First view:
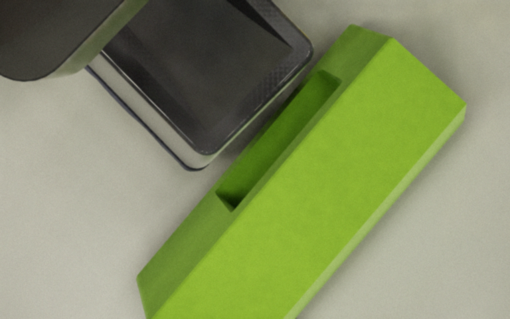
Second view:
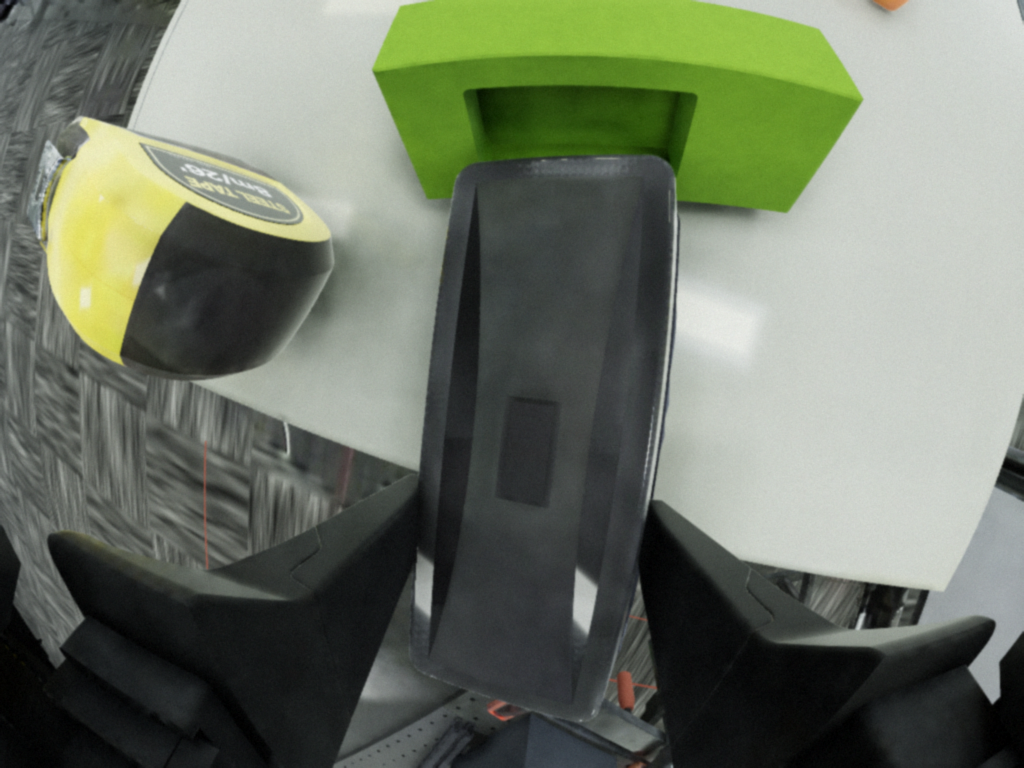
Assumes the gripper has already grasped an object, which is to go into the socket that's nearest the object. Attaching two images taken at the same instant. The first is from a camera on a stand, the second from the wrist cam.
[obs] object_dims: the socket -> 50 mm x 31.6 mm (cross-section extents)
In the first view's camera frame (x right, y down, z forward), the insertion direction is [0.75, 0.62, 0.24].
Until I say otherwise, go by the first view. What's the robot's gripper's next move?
Swing the object's back end 5° toward the bottom of the picture and 14° to the near side, pivoting on its leading end. Turn it 14° clockwise, as seen from its back end. Shift the object 1.2 mm toward the bottom of the picture and 9.0 mm to the near side. Then push it straight in.
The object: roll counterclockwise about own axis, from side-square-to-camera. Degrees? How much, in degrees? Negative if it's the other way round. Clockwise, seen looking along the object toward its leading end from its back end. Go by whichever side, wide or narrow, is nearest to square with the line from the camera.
+14
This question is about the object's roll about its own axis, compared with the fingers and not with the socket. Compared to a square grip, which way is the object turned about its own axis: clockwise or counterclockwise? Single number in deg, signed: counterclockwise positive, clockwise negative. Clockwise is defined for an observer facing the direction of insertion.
+19
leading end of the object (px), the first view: (256, 116)
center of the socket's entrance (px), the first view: (276, 138)
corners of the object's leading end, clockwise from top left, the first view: (209, 160), (318, 54), (298, 77), (198, 175)
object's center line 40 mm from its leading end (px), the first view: (163, 21)
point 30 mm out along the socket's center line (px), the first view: (199, 74)
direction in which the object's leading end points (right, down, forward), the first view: [0.70, 0.71, 0.00]
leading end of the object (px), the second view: (576, 182)
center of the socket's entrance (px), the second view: (581, 137)
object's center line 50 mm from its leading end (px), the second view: (556, 393)
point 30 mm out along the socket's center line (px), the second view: (586, 244)
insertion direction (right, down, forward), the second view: [0.05, -0.97, 0.24]
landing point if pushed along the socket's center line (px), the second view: (576, 162)
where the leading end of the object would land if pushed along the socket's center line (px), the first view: (273, 131)
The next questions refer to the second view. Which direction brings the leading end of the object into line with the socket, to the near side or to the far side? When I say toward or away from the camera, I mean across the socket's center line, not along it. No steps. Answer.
near side
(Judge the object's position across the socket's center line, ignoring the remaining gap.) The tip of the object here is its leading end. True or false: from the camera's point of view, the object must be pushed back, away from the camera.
False
